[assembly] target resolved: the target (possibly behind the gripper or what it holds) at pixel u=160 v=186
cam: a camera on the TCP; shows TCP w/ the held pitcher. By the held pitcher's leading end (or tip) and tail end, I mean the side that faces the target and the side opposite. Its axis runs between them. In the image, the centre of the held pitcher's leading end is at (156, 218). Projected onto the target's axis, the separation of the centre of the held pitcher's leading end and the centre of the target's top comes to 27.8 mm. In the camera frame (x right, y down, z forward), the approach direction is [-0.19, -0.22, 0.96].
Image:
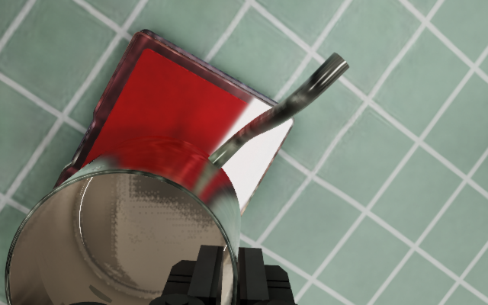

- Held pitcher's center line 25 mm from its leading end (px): (148, 233)
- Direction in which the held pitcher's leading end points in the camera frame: [-0.04, -0.10, 0.99]
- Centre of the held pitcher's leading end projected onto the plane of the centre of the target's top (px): (155, 198)

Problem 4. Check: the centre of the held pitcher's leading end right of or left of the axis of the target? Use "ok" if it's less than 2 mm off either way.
Left

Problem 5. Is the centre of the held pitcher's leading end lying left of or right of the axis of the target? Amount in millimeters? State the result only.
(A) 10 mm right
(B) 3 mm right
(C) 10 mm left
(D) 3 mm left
D

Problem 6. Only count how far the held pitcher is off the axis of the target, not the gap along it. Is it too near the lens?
No

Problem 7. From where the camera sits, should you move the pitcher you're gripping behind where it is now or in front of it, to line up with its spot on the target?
In front

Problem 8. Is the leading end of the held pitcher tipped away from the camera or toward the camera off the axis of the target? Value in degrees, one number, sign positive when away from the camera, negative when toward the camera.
+8

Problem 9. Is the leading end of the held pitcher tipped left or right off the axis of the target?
Right

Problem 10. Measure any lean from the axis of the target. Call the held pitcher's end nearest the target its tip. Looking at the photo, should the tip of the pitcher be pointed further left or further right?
It should be pointed further left.
